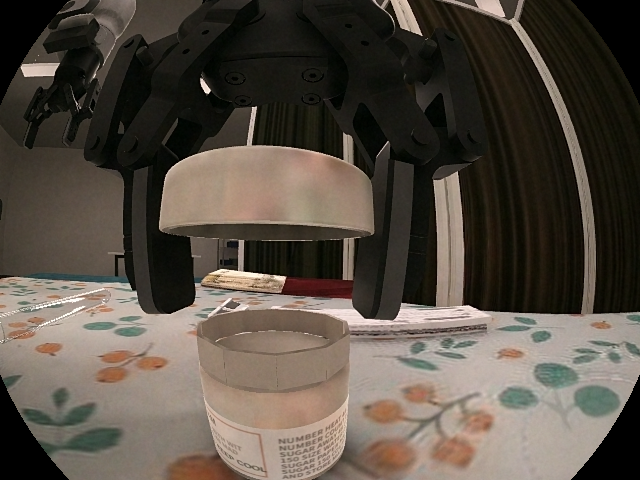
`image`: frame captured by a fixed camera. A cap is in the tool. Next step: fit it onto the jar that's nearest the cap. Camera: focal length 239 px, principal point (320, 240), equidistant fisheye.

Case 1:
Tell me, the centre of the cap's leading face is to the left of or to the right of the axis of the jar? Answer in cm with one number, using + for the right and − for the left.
-0.17

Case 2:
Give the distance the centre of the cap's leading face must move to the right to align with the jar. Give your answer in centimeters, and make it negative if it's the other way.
0.17

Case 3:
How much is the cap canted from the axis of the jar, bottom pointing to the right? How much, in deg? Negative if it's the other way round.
0

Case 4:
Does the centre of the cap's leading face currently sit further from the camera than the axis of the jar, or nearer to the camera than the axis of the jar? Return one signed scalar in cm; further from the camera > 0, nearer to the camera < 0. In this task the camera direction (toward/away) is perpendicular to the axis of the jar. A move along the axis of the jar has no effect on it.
-1.13

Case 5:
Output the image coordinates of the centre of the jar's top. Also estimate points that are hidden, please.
(272, 324)

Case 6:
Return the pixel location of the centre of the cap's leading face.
(266, 235)

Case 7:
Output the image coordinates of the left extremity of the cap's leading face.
(168, 233)

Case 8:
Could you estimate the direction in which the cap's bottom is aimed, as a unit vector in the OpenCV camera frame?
[0.00, 1.00, -0.06]

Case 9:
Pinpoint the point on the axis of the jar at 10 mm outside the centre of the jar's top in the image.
(272, 293)

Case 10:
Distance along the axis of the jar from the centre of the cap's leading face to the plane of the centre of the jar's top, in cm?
2.72 cm

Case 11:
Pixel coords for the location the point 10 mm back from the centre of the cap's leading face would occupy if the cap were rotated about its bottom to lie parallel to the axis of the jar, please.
(267, 198)

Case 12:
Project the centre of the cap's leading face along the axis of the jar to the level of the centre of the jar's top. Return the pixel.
(267, 336)

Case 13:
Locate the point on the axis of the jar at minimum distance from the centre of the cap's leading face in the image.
(272, 238)
